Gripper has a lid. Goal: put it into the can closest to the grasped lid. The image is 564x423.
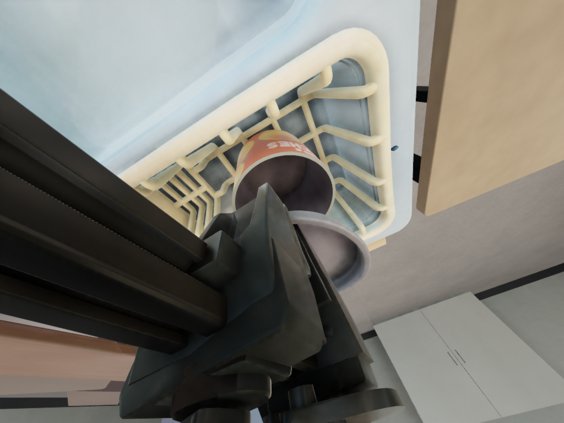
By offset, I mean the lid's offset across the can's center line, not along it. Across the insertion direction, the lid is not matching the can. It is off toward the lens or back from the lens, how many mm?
Back from the lens, 11.9 mm.
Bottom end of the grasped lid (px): (297, 254)
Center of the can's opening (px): (285, 203)
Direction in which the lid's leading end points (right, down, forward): [0.07, -0.63, 0.77]
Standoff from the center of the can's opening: 29.5 mm
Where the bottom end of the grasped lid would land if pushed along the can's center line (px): (286, 218)
